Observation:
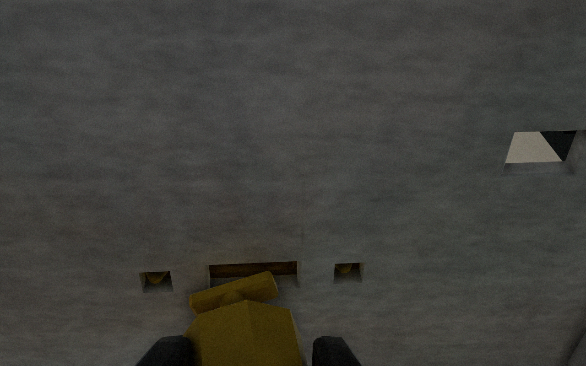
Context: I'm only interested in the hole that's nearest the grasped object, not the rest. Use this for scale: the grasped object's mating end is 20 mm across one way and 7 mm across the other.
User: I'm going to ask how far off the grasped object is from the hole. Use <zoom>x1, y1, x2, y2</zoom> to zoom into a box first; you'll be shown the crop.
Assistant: <zoom>110, 126, 350, 366</zoom>
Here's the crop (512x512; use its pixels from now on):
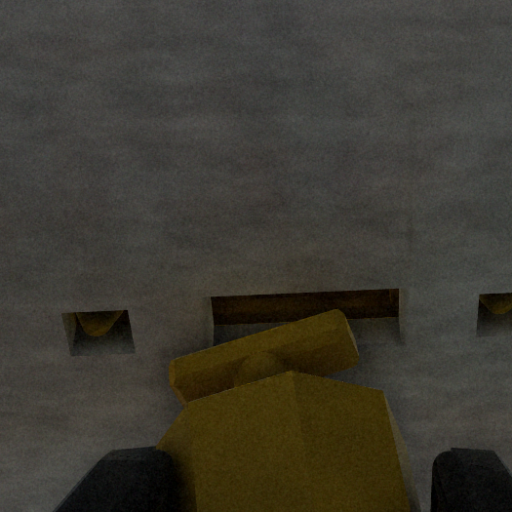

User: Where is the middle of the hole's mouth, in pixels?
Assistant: (305, 323)

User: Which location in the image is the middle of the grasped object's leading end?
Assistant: (262, 346)

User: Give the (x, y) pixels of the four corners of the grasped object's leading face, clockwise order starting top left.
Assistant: (164, 355), (340, 301), (356, 338), (186, 390)

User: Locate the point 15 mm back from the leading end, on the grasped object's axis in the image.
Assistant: (278, 463)

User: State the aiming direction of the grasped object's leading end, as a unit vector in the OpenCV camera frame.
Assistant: [-0.19, -0.65, 0.73]

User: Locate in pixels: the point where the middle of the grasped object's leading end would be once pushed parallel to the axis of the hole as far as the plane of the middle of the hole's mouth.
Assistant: (262, 327)

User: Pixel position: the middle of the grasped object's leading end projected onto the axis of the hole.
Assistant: (306, 343)

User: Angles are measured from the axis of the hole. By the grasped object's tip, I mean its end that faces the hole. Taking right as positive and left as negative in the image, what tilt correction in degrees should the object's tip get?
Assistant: 7°

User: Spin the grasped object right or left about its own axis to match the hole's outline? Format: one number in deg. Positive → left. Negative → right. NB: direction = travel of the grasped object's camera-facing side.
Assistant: -14

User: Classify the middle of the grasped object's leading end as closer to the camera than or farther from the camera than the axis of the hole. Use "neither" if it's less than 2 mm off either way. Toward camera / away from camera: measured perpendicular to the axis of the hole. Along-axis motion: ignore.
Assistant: neither

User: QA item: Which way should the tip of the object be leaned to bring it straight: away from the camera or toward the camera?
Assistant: The tip should be leaned 2° away from the camera.

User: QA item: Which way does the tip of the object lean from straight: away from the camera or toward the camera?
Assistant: The tip leans 2° toward the camera.

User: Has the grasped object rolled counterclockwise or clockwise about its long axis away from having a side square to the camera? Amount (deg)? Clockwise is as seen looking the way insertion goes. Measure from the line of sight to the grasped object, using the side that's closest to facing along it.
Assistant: counterclockwise, 12 deg

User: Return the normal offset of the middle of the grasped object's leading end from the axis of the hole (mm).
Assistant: 4.9 mm
